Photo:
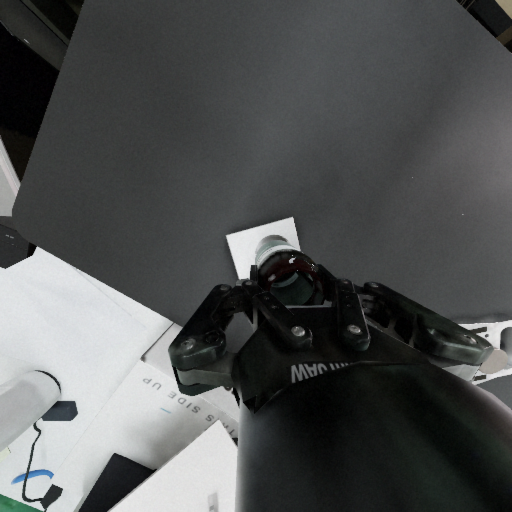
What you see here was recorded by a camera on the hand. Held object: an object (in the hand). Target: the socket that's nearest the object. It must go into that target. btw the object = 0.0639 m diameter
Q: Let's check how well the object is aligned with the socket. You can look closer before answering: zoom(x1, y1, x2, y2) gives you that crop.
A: zoom(220, 210, 330, 320)
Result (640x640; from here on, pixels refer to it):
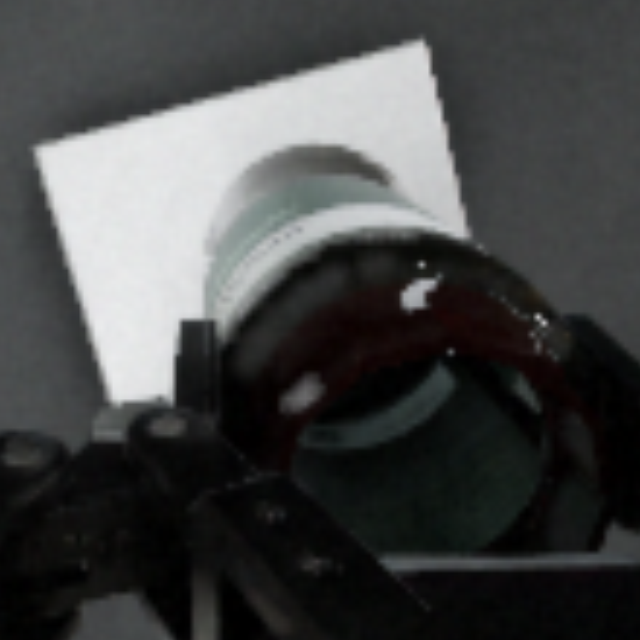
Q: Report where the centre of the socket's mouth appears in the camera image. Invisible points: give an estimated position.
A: [314, 253]
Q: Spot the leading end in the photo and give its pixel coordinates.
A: [324, 293]
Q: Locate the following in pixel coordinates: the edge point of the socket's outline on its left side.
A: [205, 253]
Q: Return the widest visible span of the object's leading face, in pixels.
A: 233 px
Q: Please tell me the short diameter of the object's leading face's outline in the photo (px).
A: 221 px
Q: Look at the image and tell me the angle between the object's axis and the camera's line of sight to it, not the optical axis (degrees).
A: 17°
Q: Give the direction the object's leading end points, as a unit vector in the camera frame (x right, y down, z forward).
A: [-0.01, -0.23, 0.97]
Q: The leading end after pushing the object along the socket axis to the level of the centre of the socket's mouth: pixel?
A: [311, 271]
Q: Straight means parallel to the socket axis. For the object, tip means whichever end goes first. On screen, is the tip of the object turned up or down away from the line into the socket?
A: up
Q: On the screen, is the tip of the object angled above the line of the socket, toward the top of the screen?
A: Yes
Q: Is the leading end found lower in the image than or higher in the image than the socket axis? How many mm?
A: lower, 5.5 mm
